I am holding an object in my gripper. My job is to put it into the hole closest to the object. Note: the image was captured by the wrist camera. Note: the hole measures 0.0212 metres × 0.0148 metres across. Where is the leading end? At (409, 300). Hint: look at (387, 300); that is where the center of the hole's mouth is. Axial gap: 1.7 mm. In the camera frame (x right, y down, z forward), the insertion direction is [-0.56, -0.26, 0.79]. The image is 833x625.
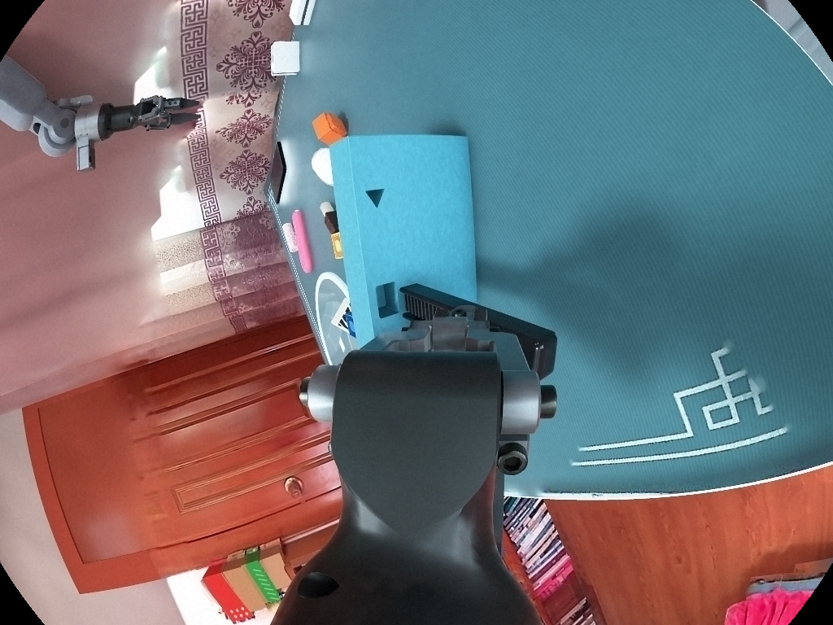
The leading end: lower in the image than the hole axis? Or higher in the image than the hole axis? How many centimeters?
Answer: 0.55 cm higher

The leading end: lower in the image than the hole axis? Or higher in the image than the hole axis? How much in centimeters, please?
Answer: 0.55 cm higher

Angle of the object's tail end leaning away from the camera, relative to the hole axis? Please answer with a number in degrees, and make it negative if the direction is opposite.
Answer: 1

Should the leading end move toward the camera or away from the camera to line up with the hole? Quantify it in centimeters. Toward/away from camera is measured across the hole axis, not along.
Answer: 1.38 cm toward

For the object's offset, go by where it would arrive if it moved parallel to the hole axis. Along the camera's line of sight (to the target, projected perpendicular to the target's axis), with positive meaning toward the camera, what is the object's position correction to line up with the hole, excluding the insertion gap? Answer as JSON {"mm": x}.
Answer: {"mm": 13.8}

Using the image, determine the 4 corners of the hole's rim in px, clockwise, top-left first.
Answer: (375, 286), (396, 280), (399, 312), (379, 319)

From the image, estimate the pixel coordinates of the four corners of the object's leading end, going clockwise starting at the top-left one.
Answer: (398, 287), (416, 282), (419, 311), (401, 317)

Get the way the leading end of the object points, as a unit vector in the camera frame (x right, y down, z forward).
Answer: [-0.57, -0.26, 0.78]

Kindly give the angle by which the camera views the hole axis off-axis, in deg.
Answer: 33

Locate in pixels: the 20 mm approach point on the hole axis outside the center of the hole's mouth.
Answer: (405, 308)

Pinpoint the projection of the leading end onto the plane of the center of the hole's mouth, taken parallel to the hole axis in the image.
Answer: (407, 299)
